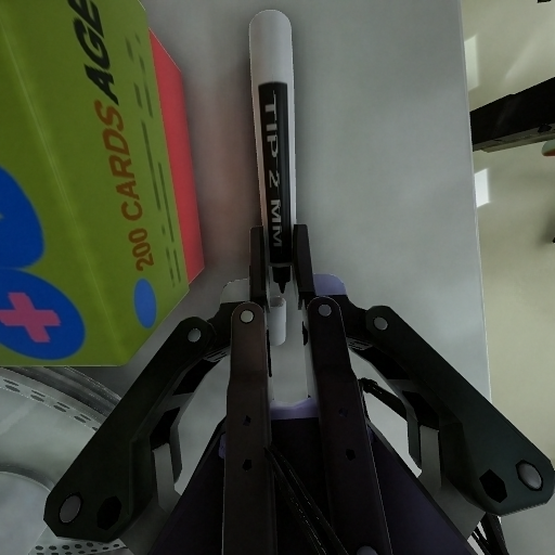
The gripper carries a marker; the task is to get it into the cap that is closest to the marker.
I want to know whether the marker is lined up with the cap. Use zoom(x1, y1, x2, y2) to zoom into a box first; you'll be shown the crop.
zoom(220, 220, 330, 330)
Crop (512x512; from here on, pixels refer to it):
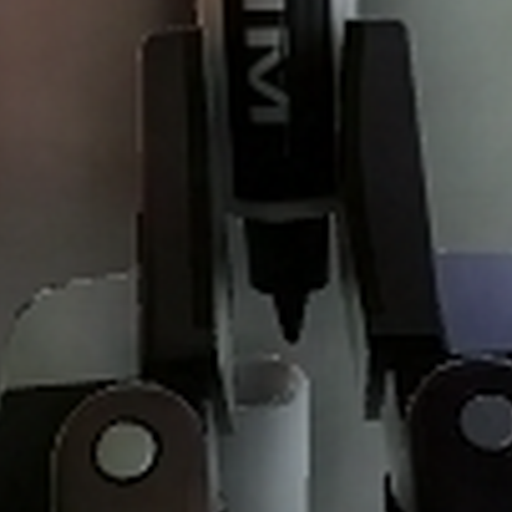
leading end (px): [292, 339]
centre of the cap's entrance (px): [242, 380]
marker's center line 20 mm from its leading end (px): [284, 183]
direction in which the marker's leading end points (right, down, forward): [0.05, 0.93, 0.37]
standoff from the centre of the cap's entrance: 6.6 mm
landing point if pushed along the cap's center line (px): [293, 386]
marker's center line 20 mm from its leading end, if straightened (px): [287, 183]
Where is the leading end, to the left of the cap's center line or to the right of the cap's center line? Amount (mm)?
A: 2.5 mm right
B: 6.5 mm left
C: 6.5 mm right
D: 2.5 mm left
C
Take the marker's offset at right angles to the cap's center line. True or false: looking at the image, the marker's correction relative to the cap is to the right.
False
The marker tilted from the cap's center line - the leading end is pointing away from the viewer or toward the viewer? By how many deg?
0.0 deg
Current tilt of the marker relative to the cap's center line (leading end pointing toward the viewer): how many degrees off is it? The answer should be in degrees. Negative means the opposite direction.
0.0
